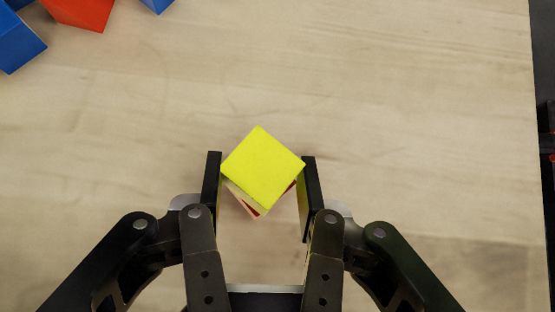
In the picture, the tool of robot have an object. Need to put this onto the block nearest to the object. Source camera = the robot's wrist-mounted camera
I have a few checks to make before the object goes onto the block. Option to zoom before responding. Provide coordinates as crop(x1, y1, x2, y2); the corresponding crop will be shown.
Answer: crop(180, 80, 330, 230)
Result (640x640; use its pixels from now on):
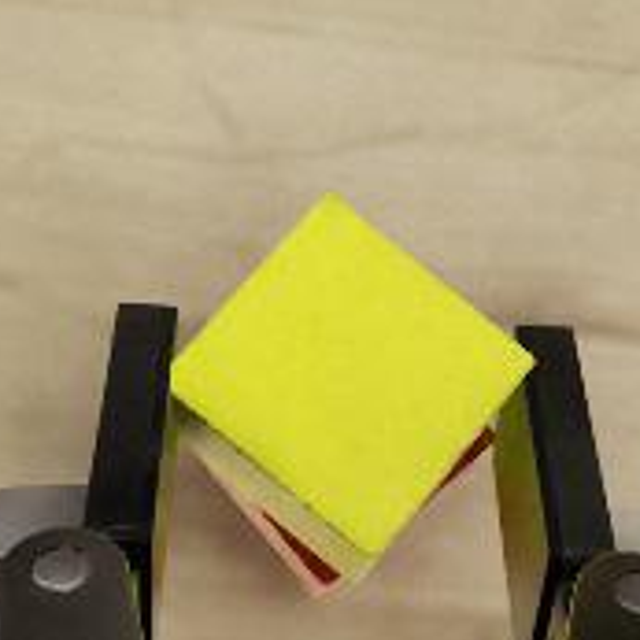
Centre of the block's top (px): (337, 421)
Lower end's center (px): (335, 421)
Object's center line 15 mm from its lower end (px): (342, 396)
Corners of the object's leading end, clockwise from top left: (316, 264), (497, 412), (354, 587), (168, 431)
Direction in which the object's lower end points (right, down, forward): [-0.10, 0.26, 0.96]
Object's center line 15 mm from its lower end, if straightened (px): (341, 402)
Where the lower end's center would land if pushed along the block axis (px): (334, 423)
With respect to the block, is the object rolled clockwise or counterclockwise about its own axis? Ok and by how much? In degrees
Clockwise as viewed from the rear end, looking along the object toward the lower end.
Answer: 9.8 degrees counterclockwise
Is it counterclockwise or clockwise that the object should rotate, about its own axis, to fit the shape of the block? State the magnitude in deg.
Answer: 9.8 degrees clockwise
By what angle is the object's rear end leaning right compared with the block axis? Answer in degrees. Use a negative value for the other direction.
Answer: 0.3
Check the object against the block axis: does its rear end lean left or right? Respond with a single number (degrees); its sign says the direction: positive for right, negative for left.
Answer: 0.3
